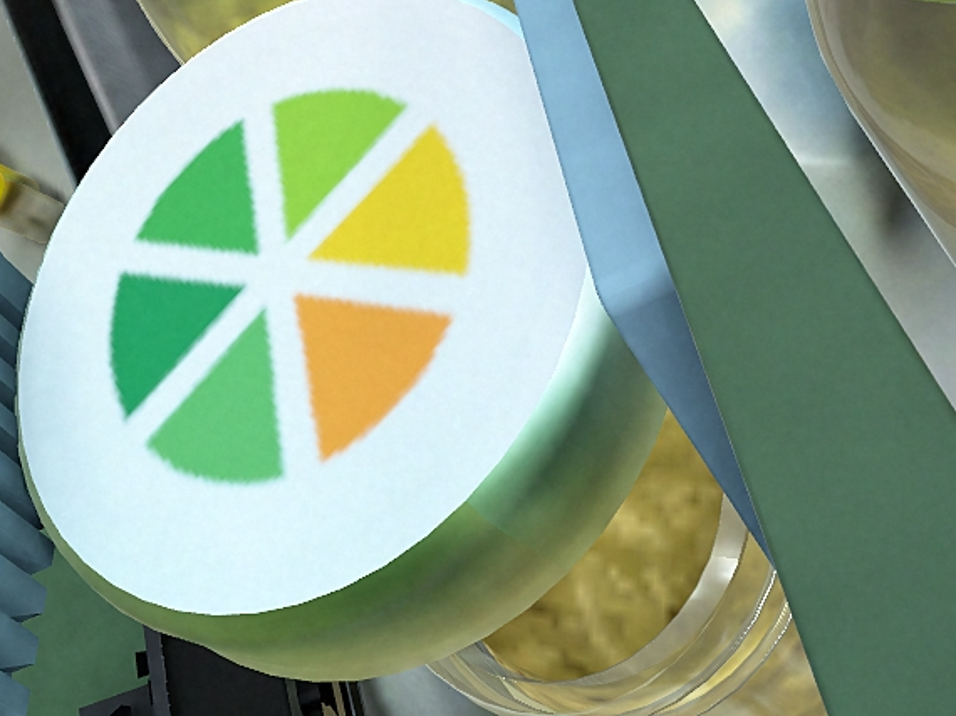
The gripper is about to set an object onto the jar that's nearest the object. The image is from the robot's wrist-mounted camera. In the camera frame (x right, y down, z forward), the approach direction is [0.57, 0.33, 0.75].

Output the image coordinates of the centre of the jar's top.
(535, 481)
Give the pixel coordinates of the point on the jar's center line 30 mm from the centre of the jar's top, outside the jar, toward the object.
(366, 417)
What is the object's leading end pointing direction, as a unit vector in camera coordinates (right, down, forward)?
[0.50, 0.43, 0.75]
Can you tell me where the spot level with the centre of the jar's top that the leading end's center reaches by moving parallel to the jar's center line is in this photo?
(567, 430)
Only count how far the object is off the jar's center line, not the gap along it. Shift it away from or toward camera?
Away
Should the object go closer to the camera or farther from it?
Farther
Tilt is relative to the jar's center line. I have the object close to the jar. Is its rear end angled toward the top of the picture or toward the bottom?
Top
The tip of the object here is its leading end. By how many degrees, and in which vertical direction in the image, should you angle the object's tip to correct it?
6.9° up
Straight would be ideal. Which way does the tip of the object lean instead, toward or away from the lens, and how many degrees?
Away from the lens, 1.6°
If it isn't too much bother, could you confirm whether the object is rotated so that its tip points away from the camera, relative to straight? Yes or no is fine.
Yes
